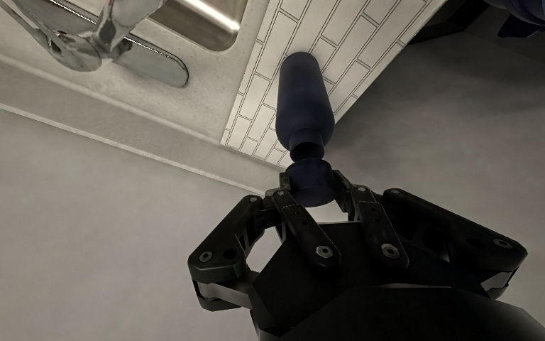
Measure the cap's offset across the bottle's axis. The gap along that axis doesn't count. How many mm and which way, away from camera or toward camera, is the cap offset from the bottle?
8.2 mm toward the camera.
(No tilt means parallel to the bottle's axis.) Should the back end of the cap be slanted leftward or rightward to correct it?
It should be slanted leftward.
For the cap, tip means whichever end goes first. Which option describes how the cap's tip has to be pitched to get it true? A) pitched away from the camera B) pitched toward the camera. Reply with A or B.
A
